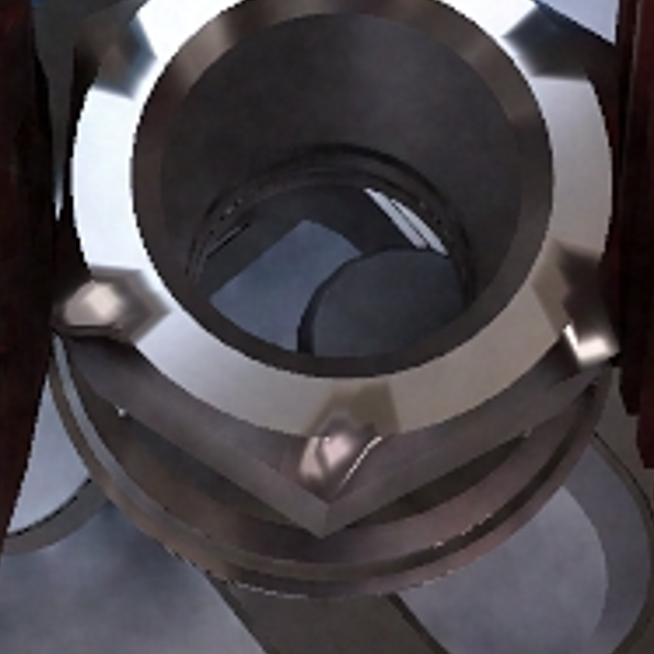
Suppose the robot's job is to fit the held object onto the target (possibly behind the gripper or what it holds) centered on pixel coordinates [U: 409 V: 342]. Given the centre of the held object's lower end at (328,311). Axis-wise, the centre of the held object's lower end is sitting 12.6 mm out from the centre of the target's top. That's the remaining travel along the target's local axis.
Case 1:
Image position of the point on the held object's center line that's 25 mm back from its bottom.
(342,170)
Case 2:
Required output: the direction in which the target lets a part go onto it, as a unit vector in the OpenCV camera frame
[0.01, 0.28, 0.96]
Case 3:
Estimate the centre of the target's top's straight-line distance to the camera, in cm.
10.1 cm
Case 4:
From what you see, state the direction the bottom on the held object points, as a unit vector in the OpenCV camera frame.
[0.00, 0.27, 0.96]
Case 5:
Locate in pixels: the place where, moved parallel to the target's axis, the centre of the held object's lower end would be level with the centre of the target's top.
(326,359)
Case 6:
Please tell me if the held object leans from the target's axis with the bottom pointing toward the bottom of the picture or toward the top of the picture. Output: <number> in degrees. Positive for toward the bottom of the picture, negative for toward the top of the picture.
-1
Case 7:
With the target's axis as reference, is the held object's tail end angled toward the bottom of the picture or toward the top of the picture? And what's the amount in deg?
down, 1°
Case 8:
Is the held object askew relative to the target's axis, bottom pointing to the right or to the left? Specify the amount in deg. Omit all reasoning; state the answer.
left, 1°
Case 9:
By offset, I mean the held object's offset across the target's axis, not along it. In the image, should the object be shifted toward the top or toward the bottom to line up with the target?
Toward the top
